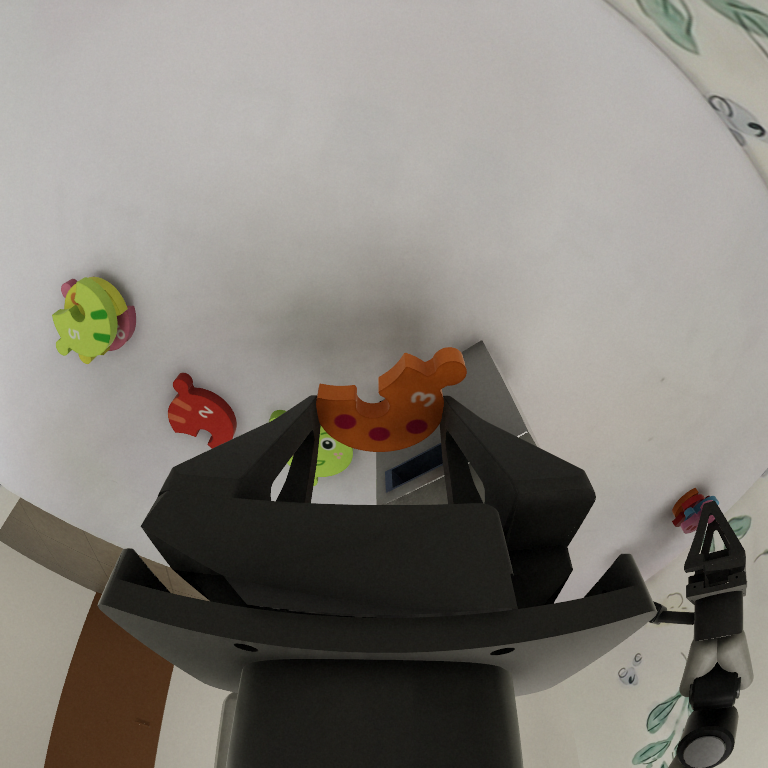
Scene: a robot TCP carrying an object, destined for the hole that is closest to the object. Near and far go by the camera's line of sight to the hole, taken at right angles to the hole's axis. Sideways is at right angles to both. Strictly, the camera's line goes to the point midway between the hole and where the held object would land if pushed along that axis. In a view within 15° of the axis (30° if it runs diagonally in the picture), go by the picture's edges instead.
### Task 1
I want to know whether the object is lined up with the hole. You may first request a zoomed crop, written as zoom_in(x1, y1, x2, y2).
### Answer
zoom_in(290, 340, 520, 570)
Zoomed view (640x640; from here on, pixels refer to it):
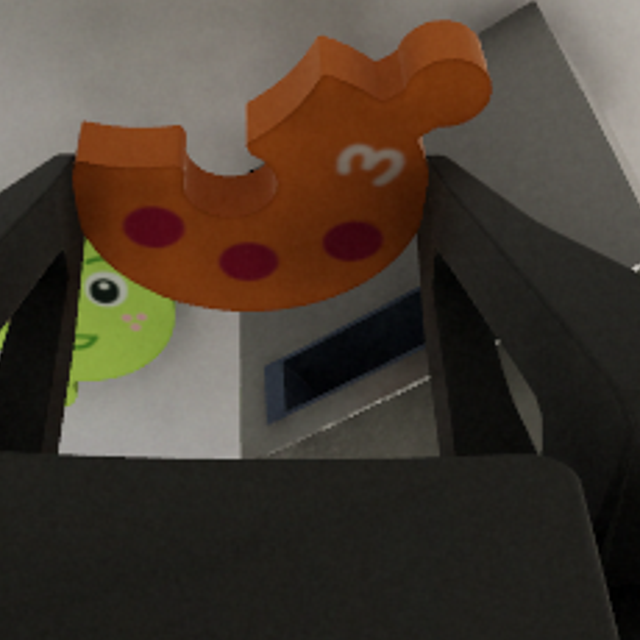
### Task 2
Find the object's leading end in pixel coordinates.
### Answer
(344, 272)
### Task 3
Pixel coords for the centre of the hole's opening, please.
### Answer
(398, 328)
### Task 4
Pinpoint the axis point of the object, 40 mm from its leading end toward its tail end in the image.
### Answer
(181, 115)
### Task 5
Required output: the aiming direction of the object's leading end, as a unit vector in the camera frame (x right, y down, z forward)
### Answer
[0.58, 0.60, 0.56]
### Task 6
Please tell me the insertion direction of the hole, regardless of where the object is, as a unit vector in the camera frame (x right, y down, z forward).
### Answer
[0.59, 0.67, 0.46]
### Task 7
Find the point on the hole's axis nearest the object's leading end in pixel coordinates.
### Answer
(345, 270)
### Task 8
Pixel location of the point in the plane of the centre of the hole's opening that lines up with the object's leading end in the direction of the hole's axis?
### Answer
(397, 329)
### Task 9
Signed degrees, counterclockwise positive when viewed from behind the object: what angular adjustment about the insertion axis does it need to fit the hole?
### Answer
+5
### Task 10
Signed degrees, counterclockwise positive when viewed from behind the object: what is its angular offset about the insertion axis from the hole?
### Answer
-5
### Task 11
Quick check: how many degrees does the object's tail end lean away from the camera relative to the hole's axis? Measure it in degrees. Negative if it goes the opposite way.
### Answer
-6
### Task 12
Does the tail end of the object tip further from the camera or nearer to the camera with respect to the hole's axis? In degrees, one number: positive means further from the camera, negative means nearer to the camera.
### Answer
-6
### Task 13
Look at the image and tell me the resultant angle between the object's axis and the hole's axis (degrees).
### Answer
7°
